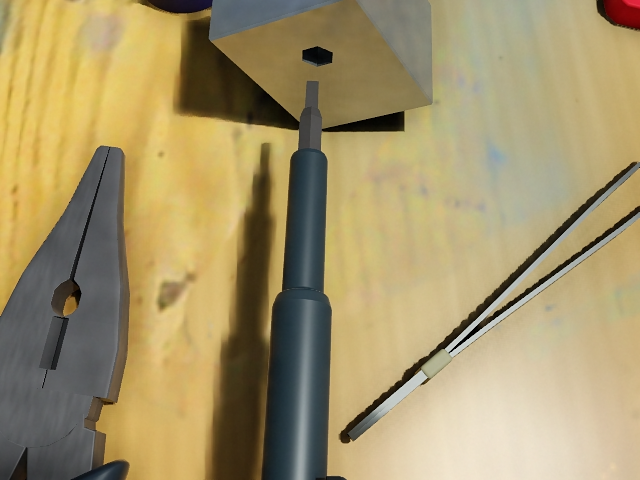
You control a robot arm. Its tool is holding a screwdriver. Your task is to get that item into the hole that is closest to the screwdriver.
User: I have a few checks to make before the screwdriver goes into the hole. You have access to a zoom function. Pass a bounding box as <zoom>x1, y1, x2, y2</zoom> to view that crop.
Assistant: <zoom>200, 0, 400, 200</zoom>
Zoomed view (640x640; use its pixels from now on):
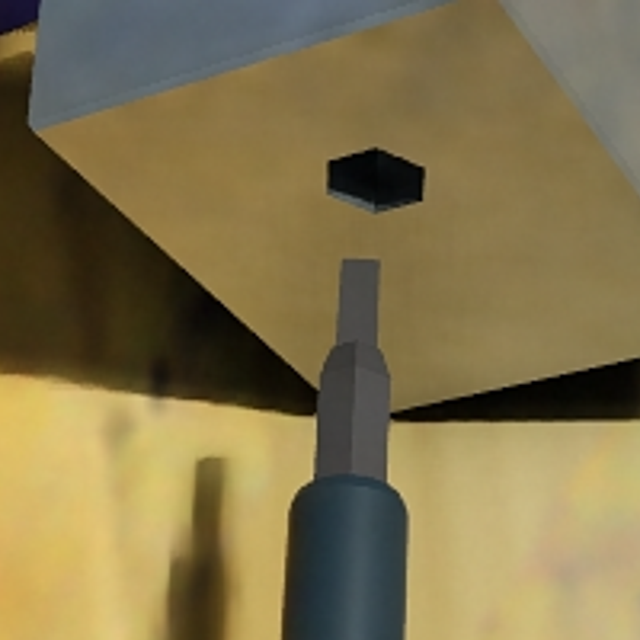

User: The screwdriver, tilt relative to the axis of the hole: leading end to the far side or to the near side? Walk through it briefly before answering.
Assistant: If it were straight, the screwdriver would be seen about 58° from end-on
It's seen about 53° from end-on
Its tail end leans 58 - 53 = 5° to the near side, so its leading end points to the far side
Answer: far side

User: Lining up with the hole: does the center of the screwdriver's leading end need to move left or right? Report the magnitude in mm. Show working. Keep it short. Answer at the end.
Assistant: Leading end at (360,260), hole at (375,181)
Gap along the axis ≈ 6.0 mm
Pushed straight in, it lands at (364,178)
Its miss has a component of 11.1 px left
Scale that way ≈ 15.71 px/mm
Offset = 11.1 / 15.71 = 0.7 mm
Answer: right, 0.7 mm

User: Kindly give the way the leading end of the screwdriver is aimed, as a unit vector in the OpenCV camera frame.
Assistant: [0.03, -0.91, 0.41]

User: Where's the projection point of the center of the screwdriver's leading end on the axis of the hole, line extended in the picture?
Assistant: (371,263)

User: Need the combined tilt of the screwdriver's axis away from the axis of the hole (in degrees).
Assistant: 5°
